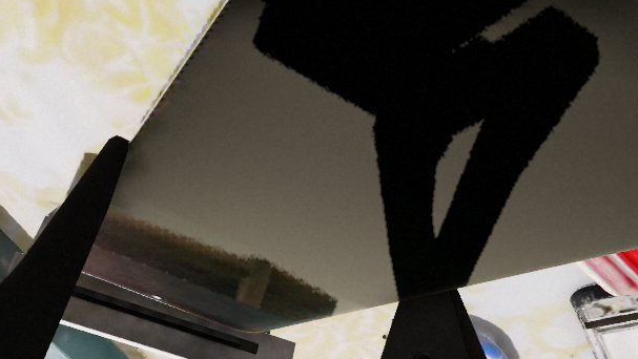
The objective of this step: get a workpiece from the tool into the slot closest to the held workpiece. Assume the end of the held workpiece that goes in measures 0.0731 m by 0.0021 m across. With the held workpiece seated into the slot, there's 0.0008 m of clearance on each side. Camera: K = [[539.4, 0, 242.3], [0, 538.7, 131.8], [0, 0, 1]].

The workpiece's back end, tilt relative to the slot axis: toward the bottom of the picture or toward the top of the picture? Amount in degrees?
up, 4°
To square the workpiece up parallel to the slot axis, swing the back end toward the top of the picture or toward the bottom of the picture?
down
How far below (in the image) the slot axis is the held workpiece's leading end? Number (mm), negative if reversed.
-6.4
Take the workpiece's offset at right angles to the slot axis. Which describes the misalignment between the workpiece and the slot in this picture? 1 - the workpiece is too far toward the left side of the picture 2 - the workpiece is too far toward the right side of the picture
1
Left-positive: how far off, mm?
3.4 mm
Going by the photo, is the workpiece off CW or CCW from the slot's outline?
It's off 2° CW.
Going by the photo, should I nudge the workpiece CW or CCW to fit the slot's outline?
Nudge it 2° CCW.
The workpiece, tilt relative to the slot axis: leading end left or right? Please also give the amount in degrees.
left, 8°
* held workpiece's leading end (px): (153,296)
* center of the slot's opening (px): (159,317)
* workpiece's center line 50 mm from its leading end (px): (212,266)
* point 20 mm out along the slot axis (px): (170,314)
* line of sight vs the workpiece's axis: 19°
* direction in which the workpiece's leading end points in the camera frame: [-0.44, 0.40, 0.80]
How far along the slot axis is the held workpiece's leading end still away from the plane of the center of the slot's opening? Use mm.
Unclear when looking along the axis: about 0 to 20 mm. A side view would help.
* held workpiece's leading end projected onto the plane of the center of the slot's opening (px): (150,298)
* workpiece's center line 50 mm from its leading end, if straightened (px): (185,280)
